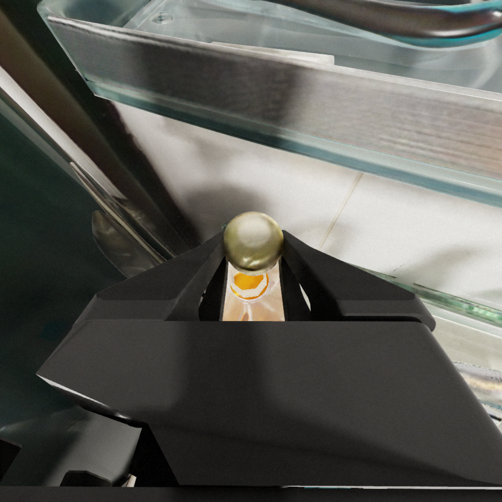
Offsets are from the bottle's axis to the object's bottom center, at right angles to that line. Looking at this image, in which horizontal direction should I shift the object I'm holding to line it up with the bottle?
To the left.
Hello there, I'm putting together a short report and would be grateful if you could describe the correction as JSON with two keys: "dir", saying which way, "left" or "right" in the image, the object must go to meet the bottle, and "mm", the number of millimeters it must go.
{"dir": "left", "mm": 5.8}
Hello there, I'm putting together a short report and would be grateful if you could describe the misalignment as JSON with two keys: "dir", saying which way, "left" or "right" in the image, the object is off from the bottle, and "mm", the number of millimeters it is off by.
{"dir": "right", "mm": 5.8}
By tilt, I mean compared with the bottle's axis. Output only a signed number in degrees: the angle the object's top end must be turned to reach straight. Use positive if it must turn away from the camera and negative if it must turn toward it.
15
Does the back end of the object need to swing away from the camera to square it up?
Yes
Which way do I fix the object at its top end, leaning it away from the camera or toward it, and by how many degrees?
Away from the camera, 15°
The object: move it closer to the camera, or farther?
Closer
